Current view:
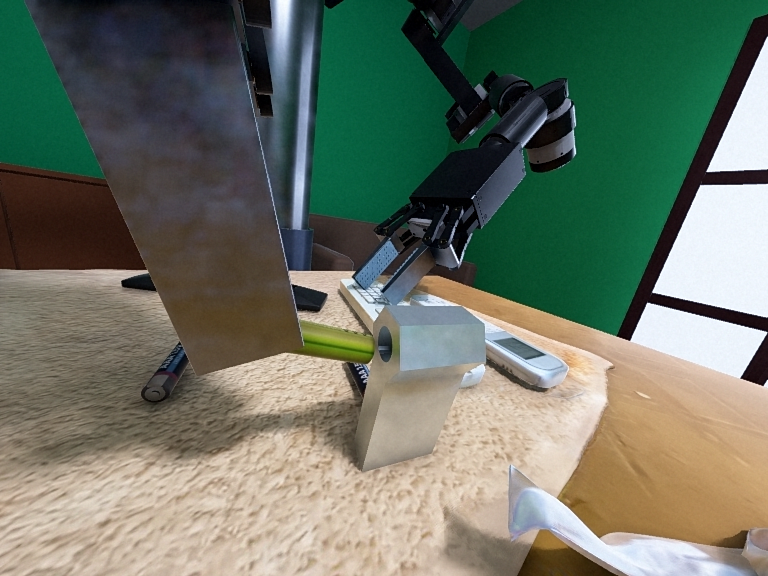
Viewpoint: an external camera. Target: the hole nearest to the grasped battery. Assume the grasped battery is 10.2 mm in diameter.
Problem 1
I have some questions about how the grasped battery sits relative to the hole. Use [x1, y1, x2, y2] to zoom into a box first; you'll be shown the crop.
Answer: [280, 250, 440, 410]
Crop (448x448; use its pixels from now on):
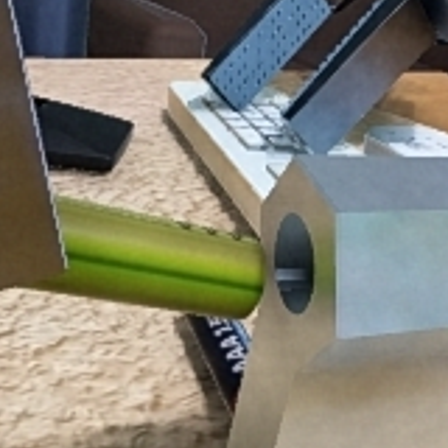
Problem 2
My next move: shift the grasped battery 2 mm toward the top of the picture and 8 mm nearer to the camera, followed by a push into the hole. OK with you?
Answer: Not yet. Tilt the grasped battery's back end 12° toward the bottom of the picture and 8° further from the camera, pivoting on its leading end. Then make that move, and guide it straight in.
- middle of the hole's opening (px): (293, 263)
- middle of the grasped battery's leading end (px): (248, 279)
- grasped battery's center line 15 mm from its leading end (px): (134, 258)
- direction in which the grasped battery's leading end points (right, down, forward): [0.84, 0.28, 0.46]
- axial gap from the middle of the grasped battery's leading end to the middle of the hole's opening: 3 mm
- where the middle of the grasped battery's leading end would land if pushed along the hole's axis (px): (267, 277)
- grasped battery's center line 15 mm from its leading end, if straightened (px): (127, 287)
